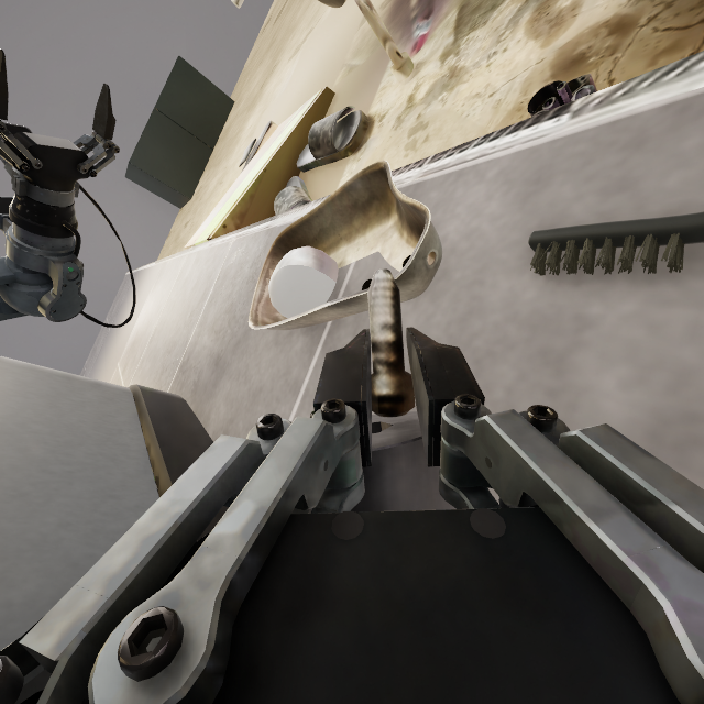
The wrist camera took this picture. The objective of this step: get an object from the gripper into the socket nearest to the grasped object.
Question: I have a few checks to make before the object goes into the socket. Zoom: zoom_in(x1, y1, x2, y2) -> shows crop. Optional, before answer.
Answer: zoom_in(250, 170, 540, 460)
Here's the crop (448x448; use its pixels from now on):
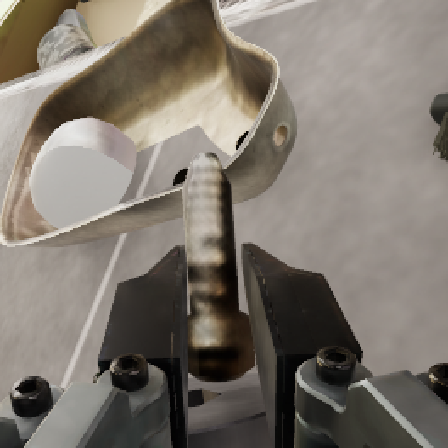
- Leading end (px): (219, 377)
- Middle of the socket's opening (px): (178, 399)
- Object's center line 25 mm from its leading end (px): (212, 276)
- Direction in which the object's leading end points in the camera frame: [0.07, 0.99, 0.07]
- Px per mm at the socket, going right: 4.0
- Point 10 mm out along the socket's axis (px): (172, 360)
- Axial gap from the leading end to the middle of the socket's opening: 4.3 mm
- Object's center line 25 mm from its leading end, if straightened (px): (202, 277)
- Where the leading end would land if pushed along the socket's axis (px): (221, 394)

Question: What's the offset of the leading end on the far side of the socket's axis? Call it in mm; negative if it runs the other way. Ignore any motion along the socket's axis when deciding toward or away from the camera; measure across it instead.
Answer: -1.3

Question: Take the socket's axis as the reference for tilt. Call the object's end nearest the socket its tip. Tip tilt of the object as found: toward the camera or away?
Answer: As found, the tip is tilted 5° away from the camera.

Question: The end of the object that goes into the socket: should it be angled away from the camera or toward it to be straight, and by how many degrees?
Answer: Toward the camera, 5°

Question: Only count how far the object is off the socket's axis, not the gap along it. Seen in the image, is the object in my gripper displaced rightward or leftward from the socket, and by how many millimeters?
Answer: Rightward, 10.8 mm

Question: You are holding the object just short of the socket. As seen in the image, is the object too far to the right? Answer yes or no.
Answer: Yes

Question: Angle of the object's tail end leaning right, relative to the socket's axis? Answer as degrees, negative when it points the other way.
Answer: 5
